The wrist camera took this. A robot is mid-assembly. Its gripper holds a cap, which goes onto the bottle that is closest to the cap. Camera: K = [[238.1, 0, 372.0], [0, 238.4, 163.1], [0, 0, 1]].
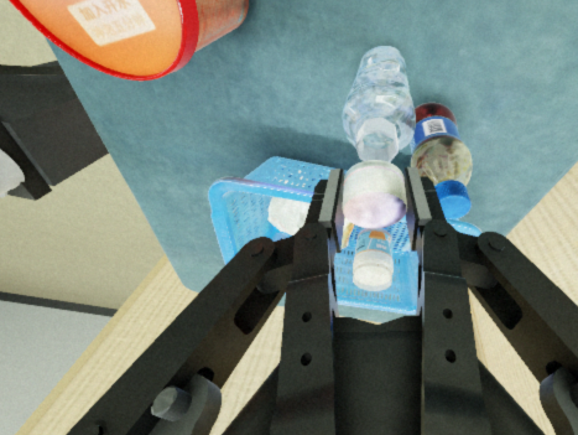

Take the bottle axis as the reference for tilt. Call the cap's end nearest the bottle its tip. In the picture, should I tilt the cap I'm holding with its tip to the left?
No
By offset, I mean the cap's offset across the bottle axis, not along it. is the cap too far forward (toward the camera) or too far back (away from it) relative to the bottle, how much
too far back, 3.8 mm
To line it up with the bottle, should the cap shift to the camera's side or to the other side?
the camera's side
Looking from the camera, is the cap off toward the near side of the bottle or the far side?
Far side
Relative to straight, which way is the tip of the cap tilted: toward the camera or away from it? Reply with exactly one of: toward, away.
toward
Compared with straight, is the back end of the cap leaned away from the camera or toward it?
Away from the camera
